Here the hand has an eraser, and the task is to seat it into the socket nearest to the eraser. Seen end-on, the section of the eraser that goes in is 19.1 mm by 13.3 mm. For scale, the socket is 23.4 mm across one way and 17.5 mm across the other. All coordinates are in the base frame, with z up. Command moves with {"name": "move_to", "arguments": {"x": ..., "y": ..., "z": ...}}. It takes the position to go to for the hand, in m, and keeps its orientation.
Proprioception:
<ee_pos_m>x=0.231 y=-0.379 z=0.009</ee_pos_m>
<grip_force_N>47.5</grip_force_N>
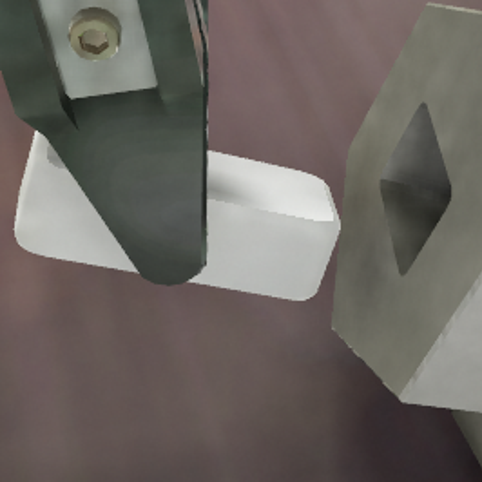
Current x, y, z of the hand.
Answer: x=0.231 y=-0.379 z=0.009
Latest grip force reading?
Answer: 47.5 N
